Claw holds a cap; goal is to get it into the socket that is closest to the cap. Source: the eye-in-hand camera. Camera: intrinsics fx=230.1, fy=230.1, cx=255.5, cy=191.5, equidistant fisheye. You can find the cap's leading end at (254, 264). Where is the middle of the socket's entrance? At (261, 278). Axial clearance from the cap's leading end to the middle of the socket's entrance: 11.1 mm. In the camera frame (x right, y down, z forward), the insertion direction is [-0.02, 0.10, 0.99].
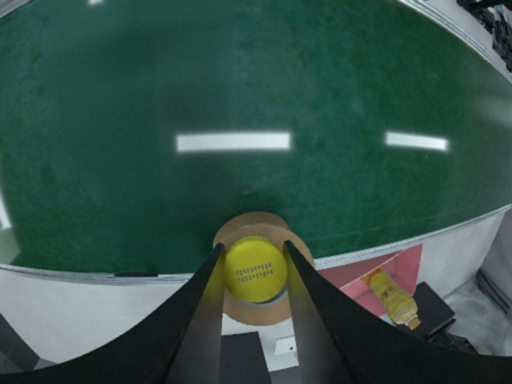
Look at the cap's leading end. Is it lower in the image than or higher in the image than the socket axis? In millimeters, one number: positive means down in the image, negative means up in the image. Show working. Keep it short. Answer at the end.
Leading end at (254, 264), socket at (261, 278)
Gap along the axis ≈ 11.1 mm
Pushed straight in, it lands at (254, 260)
Its miss has a component of 17.9 px up in the image
Scale that way ≈ 1.61 px/mm
Offset = 17.9 / 1.61 = 11.1 mm
Final answer: -11.1
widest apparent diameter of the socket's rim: 57 px
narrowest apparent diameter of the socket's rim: 53 px
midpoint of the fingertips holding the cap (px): (251, 245)
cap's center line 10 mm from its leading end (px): (254, 268)
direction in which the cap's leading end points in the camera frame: [-0.01, 0.11, 0.99]
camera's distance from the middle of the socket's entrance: 14.0 cm
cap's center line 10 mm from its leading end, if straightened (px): (255, 268)
